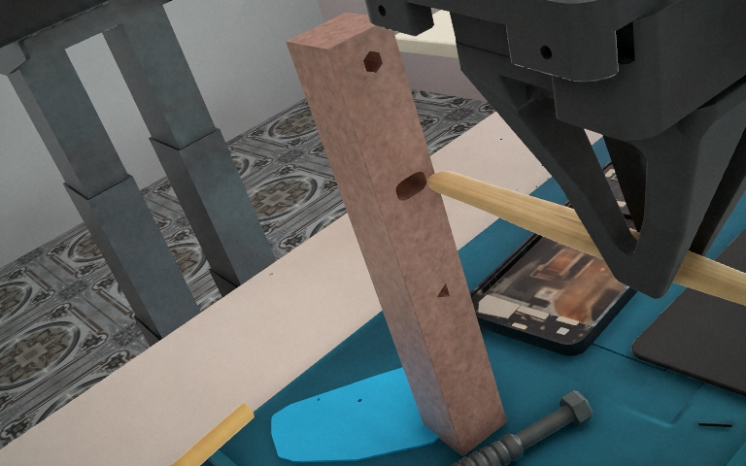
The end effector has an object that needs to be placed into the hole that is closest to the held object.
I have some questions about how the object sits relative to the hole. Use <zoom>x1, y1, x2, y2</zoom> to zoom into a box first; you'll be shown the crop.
<zoom>370, 110, 490, 230</zoom>
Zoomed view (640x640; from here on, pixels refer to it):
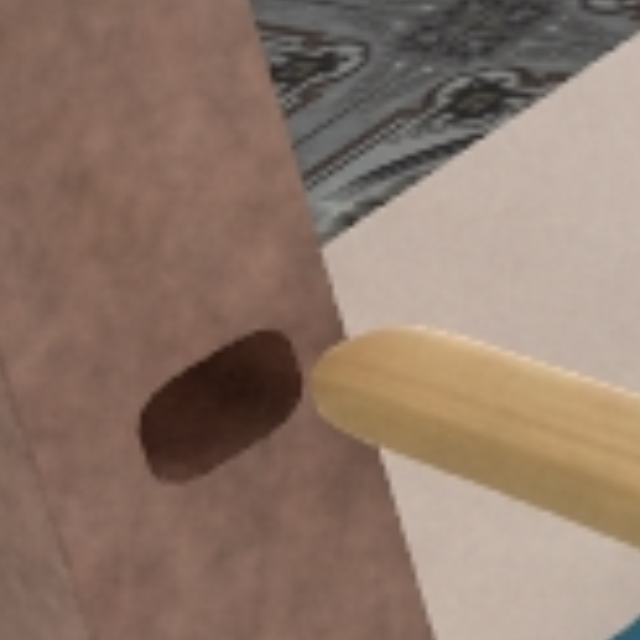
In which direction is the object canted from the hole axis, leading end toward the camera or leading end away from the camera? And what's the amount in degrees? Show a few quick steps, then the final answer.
If it were straight, the object would be seen about 40° from end-on
It's seen about 41° from end-on
Its rear end leans 41 - 40 = 1° away from the camera, so its leading end points toward the camera
So: toward, 1 degree
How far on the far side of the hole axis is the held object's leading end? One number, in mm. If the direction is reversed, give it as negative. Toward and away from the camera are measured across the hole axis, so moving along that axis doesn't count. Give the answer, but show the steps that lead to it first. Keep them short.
Leading end at (337, 361), hole at (221, 406)
Gap along the axis ≈ 6.7 mm
Pushed straight in, it lands at (278, 340)
Its miss has a component of 29.4 px away from the camera
Scale that way ≈ 11.54 px/mm
Offset = 29.4 / 11.54 = 2.5 mm
So: 2.5
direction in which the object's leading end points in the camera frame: [-0.56, -0.27, 0.78]
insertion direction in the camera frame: [-0.54, -0.27, 0.79]
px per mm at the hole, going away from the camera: 11.6
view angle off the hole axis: 39 degrees
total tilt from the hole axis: 1 degree
